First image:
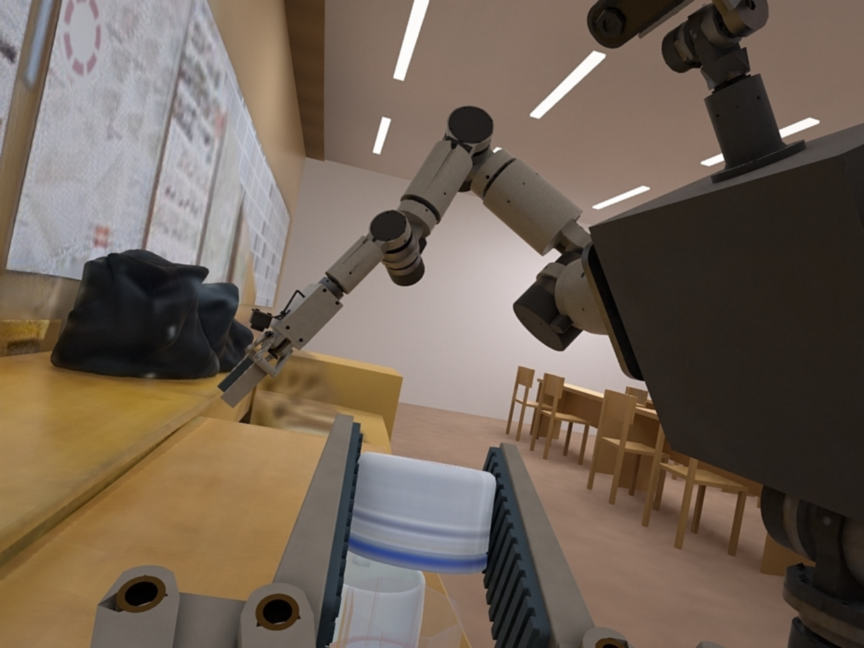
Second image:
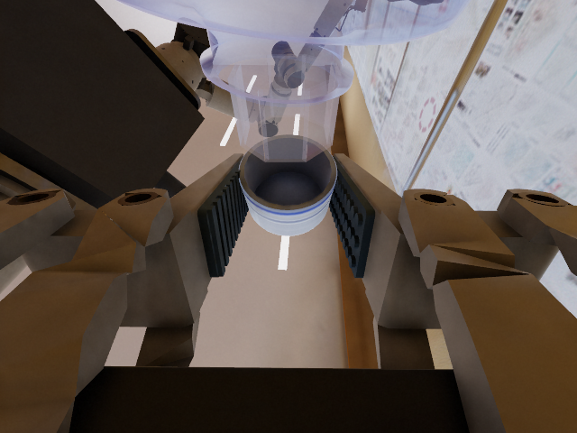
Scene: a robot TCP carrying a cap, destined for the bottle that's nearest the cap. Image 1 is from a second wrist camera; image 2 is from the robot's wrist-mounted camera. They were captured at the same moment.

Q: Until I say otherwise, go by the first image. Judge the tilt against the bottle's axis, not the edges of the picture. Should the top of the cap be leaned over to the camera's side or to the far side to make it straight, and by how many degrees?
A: To the camera's side, 12 degrees.

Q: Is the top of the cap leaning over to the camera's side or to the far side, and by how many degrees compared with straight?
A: To the far side, 12 degrees.

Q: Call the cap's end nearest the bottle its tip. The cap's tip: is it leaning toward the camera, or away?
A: toward

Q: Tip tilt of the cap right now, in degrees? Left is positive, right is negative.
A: -2°
